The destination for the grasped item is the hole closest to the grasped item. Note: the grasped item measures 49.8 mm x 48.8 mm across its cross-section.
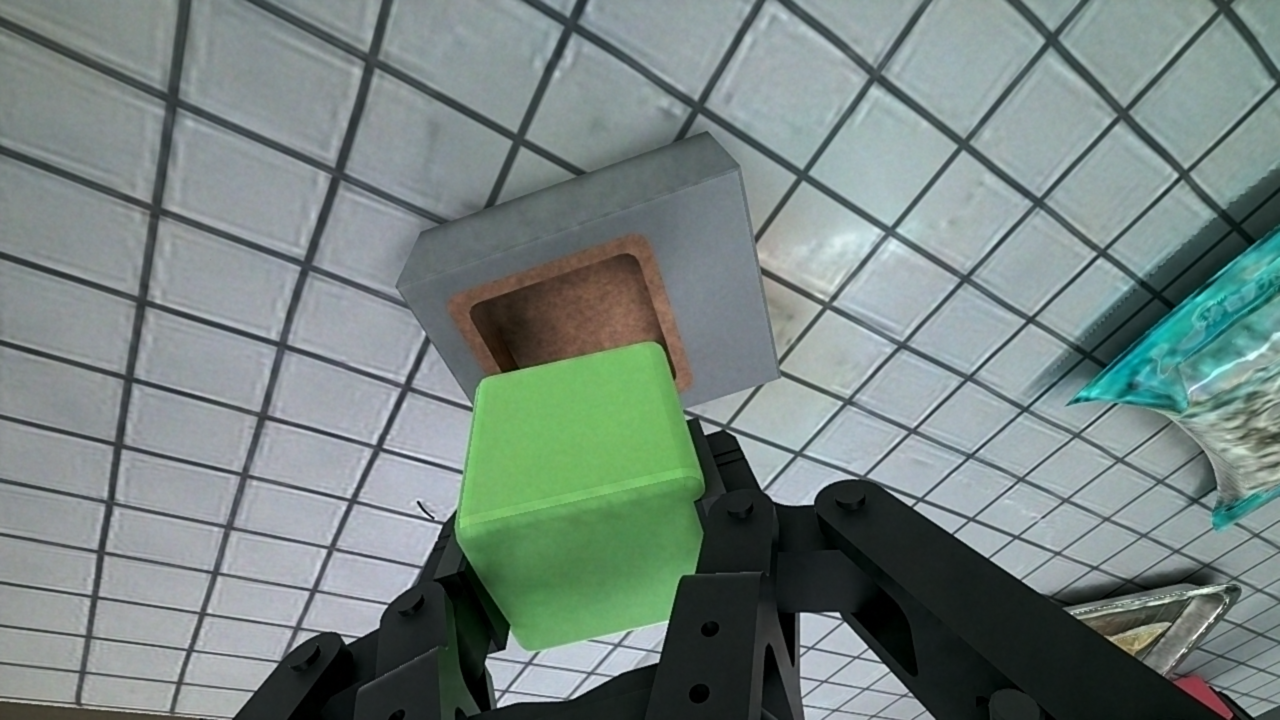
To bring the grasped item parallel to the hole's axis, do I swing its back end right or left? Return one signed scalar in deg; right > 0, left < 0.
0

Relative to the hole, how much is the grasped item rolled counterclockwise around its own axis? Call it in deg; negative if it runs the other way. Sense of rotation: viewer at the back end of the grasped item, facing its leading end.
-7

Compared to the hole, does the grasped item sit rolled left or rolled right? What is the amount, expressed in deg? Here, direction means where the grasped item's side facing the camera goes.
7 degrees right

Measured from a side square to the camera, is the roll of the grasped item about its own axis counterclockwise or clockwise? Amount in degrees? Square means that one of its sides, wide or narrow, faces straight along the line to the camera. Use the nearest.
9 degrees counterclockwise

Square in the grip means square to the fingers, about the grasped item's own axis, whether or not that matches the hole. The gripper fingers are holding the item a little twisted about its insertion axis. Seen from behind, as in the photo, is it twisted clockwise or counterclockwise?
Clockwise

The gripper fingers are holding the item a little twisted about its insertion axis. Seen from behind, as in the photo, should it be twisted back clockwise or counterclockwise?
Counterclockwise

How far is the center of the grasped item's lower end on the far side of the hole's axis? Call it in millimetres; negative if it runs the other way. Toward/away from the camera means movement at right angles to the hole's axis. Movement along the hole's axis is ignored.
2.5

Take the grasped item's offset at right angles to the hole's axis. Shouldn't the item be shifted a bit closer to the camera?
Yes

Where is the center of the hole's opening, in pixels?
(579, 347)

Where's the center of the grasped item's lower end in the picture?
(588, 421)

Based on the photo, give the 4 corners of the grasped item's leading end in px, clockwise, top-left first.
(477, 376), (658, 336), (680, 460), (528, 494)

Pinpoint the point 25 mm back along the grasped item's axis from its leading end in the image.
(594, 487)

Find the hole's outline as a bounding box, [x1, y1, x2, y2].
[464, 249, 679, 428]

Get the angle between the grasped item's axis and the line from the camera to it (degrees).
41

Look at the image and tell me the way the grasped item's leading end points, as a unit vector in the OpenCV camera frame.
[-0.14, -0.57, 0.81]

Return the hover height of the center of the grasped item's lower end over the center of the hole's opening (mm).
34.8

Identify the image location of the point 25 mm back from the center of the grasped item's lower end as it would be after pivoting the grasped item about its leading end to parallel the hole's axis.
(593, 488)

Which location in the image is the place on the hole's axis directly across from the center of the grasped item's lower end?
(585, 415)

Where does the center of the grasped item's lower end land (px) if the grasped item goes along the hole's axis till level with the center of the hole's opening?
(582, 353)
